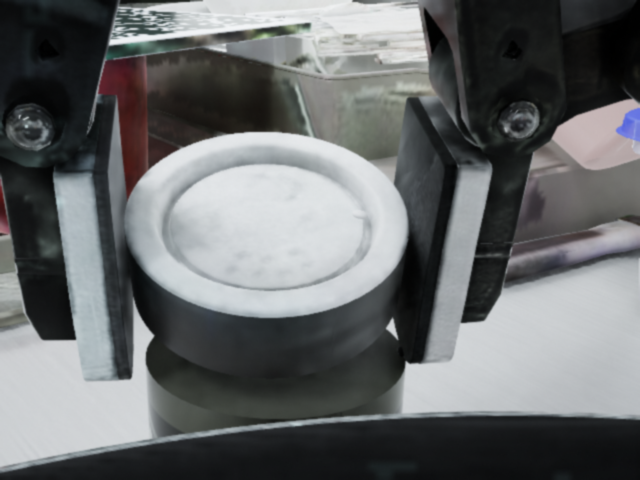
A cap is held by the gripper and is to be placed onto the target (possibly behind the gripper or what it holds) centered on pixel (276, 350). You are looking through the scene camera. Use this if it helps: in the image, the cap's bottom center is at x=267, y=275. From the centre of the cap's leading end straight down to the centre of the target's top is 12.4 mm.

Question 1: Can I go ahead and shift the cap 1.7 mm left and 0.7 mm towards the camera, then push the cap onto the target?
No. That move goes the wrong way. Swing the cap's tail end 21.4° away from the camera, pivoting on its bottom. Shift the cap 1.7 mm right and 0.7 mm towards the camera. Then guide it straight on.
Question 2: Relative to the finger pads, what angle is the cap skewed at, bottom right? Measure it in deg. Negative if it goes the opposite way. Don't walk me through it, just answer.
0.8
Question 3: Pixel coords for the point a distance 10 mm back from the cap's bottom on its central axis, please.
x=268, y=225
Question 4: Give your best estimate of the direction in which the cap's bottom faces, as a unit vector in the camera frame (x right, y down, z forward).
[-0.06, 0.75, 0.66]
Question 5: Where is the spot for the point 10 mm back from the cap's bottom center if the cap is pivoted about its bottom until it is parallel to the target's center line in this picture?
x=268, y=213
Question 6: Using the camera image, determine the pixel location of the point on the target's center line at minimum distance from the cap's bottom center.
x=278, y=277
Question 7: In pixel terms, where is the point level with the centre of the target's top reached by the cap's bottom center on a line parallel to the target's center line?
x=265, y=348
